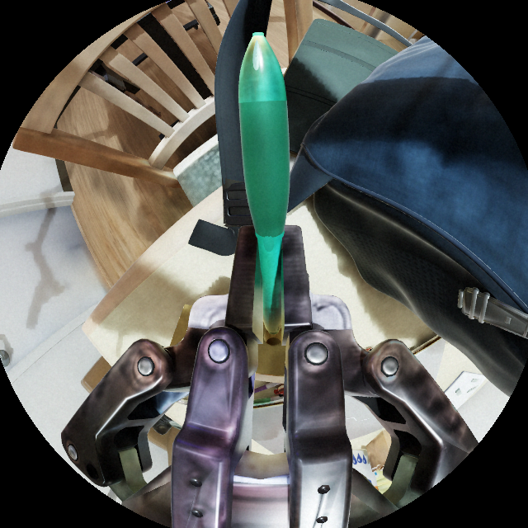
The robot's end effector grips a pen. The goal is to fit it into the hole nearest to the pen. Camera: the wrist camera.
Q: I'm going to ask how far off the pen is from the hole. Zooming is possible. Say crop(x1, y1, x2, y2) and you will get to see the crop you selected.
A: crop(220, 270, 320, 370)
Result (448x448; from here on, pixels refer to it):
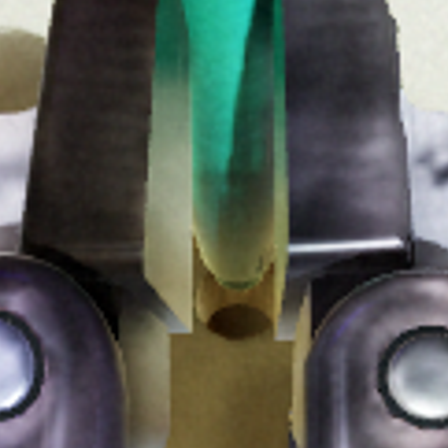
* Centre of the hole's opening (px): [238, 299]
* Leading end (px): [238, 269]
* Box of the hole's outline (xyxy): [195, 260, 281, 340]
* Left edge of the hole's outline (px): [195, 300]
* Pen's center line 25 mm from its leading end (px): [236, 198]
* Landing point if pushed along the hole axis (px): [238, 277]
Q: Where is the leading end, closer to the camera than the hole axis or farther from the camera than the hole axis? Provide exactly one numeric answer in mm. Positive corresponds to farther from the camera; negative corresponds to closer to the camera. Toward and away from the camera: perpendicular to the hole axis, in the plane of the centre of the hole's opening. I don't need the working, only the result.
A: +3.7
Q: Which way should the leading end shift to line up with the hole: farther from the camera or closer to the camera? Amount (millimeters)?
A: 3.7 mm closer
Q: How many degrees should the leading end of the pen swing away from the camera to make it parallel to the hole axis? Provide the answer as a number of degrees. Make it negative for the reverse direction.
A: 0
